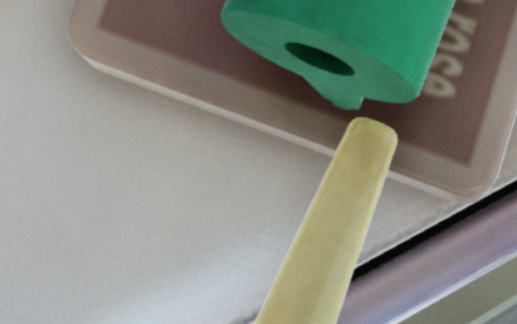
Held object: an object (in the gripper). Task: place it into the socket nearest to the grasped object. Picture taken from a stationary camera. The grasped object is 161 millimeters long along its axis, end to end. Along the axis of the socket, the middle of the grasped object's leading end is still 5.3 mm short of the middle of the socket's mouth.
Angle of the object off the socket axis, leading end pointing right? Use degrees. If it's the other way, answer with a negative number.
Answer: -0.1
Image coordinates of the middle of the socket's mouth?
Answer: [319, 59]
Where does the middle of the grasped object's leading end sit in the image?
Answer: [376, 124]
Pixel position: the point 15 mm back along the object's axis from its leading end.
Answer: [337, 224]
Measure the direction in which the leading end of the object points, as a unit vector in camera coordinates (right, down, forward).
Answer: [0.33, -0.92, 0.19]
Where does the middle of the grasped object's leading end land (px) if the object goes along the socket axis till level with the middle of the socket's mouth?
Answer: [390, 89]
